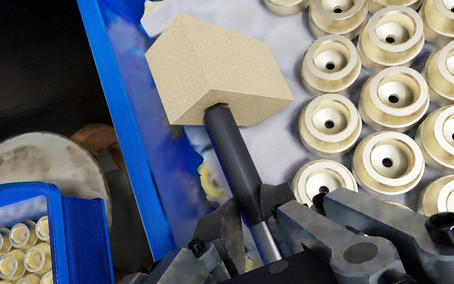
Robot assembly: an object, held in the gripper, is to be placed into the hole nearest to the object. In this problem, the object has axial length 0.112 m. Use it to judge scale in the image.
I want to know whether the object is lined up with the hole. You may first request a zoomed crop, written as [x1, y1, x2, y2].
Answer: [140, 70, 300, 230]
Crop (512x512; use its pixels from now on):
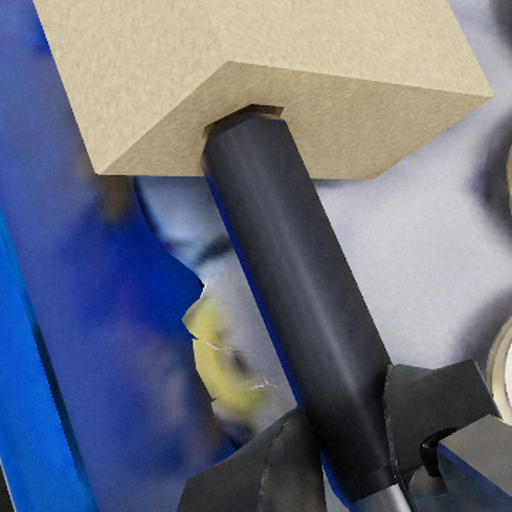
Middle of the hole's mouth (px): (240, 128)
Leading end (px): (237, 131)
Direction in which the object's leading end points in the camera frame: [-0.37, -0.88, 0.30]
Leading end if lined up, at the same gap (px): (242, 134)
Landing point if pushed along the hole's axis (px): (235, 125)
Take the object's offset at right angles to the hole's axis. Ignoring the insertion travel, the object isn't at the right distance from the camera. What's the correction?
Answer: Move it farther from the camera.
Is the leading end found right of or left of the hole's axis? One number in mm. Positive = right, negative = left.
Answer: -1
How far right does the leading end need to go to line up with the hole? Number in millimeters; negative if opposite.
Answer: 1
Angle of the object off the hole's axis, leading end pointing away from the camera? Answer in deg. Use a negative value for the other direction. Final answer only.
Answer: 0.5
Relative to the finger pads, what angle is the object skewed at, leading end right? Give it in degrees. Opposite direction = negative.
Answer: -0.9
